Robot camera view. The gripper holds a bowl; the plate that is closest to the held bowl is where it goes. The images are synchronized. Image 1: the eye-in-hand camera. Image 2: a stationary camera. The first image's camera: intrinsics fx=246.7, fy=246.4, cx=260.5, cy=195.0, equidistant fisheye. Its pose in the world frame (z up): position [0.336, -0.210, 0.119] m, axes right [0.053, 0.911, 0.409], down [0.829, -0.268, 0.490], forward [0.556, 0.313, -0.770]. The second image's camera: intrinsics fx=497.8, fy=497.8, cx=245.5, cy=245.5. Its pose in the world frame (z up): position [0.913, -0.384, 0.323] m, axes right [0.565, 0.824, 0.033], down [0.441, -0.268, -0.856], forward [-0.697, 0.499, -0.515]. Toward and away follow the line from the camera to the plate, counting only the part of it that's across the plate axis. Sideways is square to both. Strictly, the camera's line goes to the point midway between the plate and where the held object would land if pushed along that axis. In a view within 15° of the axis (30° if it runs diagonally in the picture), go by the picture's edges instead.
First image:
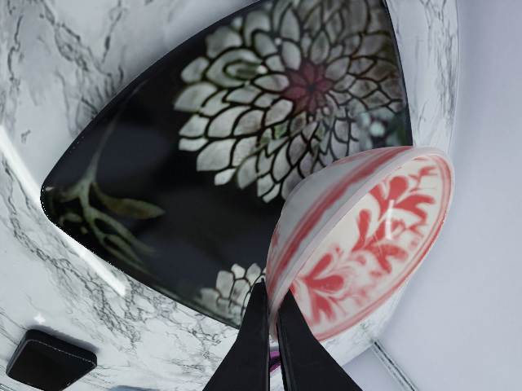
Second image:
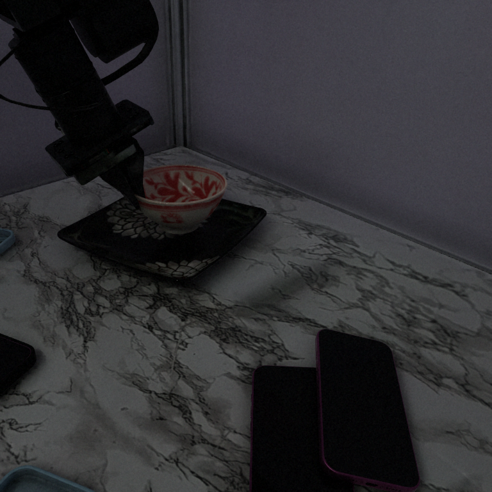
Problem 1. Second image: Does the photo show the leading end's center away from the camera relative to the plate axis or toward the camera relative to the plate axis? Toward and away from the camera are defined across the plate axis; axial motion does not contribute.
Toward
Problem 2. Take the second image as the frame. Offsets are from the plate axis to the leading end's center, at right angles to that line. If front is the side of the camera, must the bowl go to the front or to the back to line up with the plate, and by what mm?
To the back, 4 mm.
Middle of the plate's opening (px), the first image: (300, 197)
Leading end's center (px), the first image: (316, 206)
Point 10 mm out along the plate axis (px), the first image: (310, 206)
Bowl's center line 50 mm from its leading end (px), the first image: (373, 259)
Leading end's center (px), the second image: (179, 224)
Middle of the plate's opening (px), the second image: (167, 224)
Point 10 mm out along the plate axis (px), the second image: (167, 216)
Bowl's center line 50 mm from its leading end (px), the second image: (178, 187)
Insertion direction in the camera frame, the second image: [-0.03, 0.86, 0.52]
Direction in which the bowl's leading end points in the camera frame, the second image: [-0.03, 0.86, 0.50]
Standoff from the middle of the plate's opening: 0 mm
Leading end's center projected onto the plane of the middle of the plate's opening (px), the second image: (179, 225)
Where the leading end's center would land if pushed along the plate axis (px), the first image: (315, 206)
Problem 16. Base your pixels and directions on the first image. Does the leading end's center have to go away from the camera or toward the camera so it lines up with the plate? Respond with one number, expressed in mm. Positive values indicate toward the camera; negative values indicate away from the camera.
15
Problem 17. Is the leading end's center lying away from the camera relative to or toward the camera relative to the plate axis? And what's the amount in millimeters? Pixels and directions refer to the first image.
Away, 15 mm
